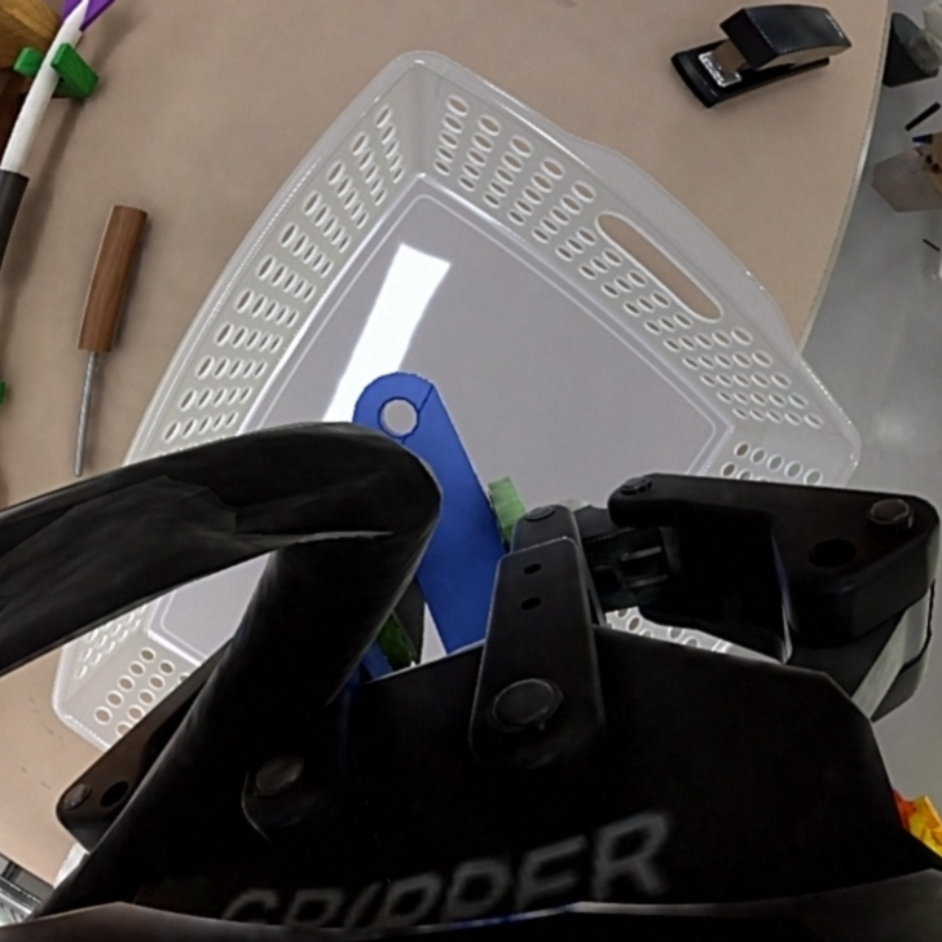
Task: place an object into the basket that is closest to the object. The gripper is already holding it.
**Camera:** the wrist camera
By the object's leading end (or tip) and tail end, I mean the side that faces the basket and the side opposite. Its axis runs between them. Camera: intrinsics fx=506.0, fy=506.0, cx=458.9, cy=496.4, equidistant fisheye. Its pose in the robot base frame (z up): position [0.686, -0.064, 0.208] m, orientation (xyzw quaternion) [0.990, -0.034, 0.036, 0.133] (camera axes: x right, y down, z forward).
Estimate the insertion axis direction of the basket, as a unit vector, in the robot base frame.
[0.00, 0.00, -1.00]
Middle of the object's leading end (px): (457, 561)
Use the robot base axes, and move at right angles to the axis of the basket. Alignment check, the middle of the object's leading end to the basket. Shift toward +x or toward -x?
-x
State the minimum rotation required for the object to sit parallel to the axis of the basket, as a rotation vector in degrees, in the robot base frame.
[1, 5, 0]
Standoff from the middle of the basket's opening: 3.6 mm
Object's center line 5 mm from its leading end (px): (457, 567)
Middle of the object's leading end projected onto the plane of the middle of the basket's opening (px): (456, 556)
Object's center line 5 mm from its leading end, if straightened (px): (458, 568)
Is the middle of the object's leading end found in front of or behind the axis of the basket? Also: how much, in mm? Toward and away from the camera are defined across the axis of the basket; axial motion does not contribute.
In front, 19.1 mm
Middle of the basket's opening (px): (427, 616)
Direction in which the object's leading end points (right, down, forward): [0.00, -0.24, 0.97]
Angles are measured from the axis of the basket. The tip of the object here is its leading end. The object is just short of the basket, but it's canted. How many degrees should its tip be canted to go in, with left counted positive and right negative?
+4°
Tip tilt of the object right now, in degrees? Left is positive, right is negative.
-4°
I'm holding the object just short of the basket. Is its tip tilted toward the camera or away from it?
Away from the camera.
